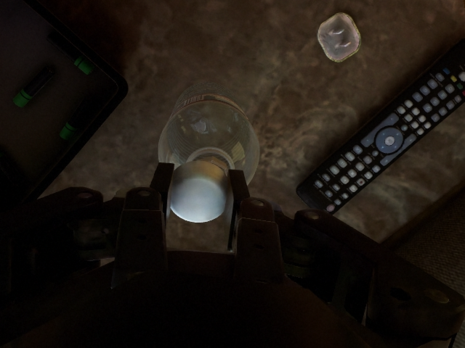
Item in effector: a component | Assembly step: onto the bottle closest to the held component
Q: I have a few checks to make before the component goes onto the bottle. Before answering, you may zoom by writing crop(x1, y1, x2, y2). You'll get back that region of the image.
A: crop(140, 90, 290, 240)
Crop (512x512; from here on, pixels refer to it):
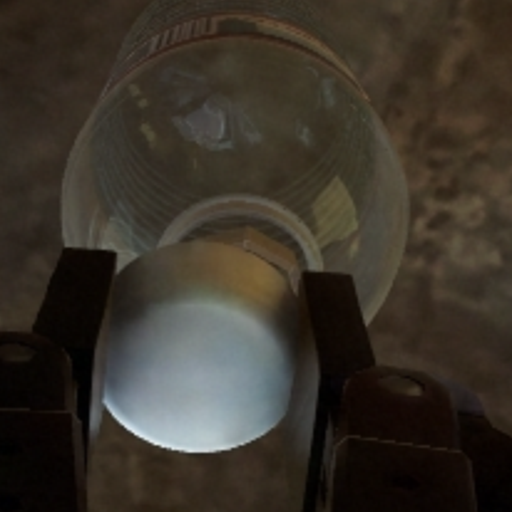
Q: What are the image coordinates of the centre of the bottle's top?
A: (239, 307)
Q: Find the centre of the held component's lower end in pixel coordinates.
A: (200, 327)
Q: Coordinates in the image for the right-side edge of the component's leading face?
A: (303, 328)
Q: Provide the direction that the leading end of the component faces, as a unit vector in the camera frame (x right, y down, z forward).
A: [-0.03, -0.54, 0.84]
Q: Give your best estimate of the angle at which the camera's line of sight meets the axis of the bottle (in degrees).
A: 19.4°
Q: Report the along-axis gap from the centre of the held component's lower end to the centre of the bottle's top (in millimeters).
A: 31 mm
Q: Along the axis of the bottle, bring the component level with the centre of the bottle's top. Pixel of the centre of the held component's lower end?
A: (203, 257)
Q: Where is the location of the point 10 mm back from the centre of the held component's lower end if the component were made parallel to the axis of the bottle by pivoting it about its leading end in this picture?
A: (199, 355)
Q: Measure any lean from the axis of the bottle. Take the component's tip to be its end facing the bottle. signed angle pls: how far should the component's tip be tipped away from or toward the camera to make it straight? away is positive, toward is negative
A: +14.4°
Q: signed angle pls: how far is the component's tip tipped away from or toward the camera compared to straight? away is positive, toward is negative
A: -14.4°
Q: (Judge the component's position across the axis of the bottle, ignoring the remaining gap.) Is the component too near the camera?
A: Yes
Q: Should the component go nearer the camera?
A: No
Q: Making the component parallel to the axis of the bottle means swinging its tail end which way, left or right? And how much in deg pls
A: right, 1.1°
